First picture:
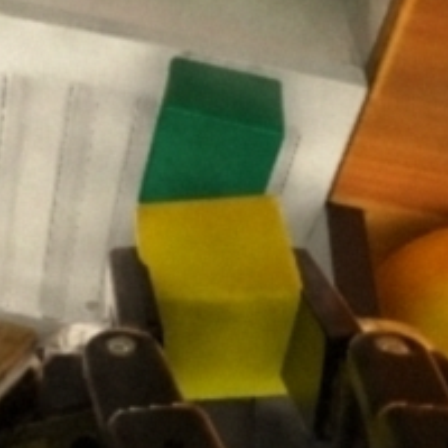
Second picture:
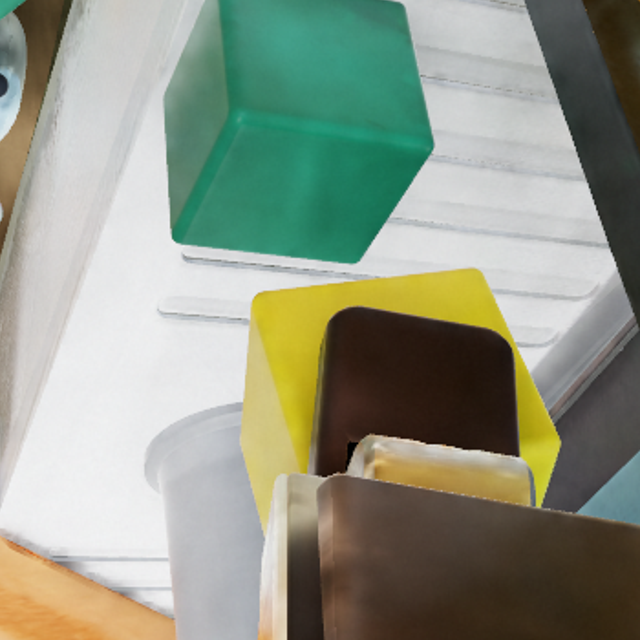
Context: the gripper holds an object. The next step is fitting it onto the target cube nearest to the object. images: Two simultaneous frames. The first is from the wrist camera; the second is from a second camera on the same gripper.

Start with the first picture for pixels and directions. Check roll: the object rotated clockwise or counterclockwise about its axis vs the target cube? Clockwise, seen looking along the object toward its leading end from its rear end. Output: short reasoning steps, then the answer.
Across its leading end, its midline runs from (136,254) to (271,245)
Matched to the target cube, that would run from (138,242) to (268,257)
So it's rolled about 14° counterclockwise
Answer: counterclockwise
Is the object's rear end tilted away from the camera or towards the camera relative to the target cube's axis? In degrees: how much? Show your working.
Leading end at (204,249)
20 mm back along its center line: (216,317)
If it were straight, that would be at (198,310)
The difference has a component of 6.1 px away from the camera
At about 3.8 px/mm, that's 6.1 / 3.8 = 1.6 mm
Its rear end leans asin(1.6 / 20) = 5° that way, so its leading end points towards the camera
Answer: away, 5°
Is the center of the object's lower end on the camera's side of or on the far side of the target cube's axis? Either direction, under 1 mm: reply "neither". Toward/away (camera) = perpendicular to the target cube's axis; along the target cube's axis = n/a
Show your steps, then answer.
The first picture: leading end at (204,249), target cube at (208,173)
The second picture: leading end at (356,352), target cube at (303,199)
Let g be the gap along the axis, d the offset away from the first picture's camera, and s the offset to the right in the first picture
s ≈ 0.7 mm
In the first picture it looks 16.6 mm out along the axis: 0.53 g + 0.85 d = 16.6
In the second picture it looks 20.6 mm out along the axis: 0.8 g + 0.16 d - 0.58 s = 20.6
Solving: g = 25.5 mm, d = 3.6 mm
Answer: far side
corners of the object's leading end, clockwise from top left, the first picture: (134,200), (277,190), (267,294), (139,302)
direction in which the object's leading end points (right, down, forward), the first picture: [0.00, -0.66, 0.75]
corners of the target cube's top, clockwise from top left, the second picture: (236,116), (440,147), (359,270), (170,249)
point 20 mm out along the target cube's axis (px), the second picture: (322,320)
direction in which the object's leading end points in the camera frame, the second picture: [-0.30, -0.67, 0.68]
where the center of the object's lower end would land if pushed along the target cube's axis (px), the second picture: (329,197)
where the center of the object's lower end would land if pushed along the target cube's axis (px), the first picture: (209,186)
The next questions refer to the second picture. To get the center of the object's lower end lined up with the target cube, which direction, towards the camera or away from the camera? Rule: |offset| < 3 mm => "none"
none
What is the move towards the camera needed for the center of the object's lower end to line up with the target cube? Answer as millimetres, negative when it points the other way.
0.4
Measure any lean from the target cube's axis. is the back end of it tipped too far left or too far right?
right
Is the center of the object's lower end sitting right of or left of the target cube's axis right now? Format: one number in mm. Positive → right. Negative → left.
3.7
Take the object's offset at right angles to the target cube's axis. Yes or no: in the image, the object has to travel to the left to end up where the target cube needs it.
Yes
